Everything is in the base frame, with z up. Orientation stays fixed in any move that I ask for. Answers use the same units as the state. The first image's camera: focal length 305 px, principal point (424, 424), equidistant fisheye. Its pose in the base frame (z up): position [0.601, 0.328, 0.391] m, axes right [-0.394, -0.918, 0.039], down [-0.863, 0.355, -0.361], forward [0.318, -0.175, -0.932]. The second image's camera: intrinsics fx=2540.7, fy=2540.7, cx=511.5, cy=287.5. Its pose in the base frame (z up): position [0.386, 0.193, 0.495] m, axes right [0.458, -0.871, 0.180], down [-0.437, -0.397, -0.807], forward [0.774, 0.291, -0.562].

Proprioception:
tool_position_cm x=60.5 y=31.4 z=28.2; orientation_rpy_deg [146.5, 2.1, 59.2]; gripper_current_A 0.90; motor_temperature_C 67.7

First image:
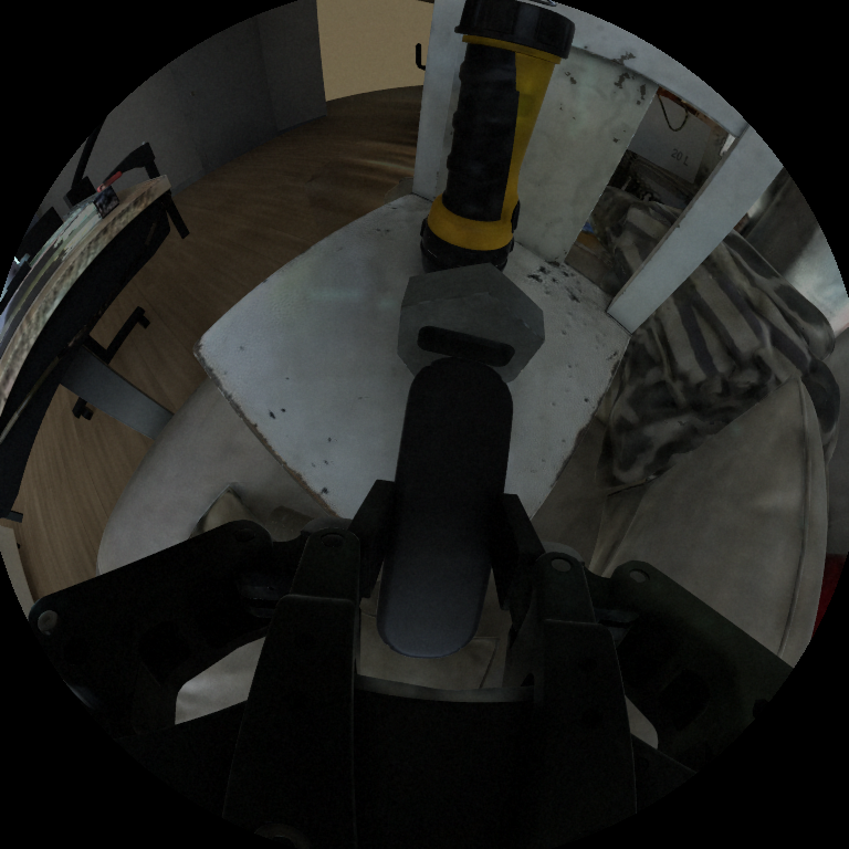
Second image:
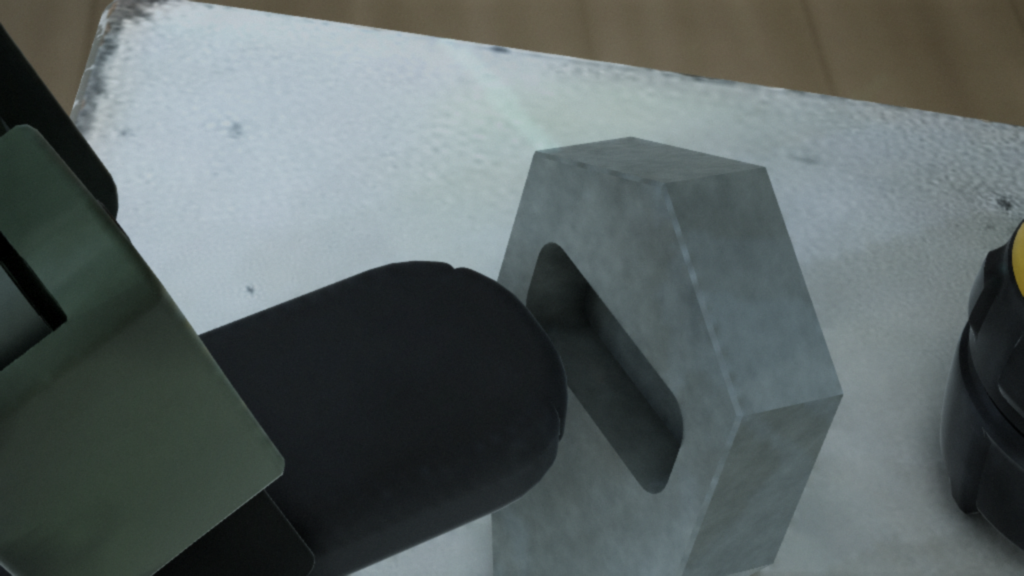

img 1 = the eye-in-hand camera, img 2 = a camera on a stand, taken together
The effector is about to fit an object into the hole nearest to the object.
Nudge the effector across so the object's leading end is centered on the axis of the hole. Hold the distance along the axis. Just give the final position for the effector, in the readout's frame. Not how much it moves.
x=60.5 y=31.4 z=27.6
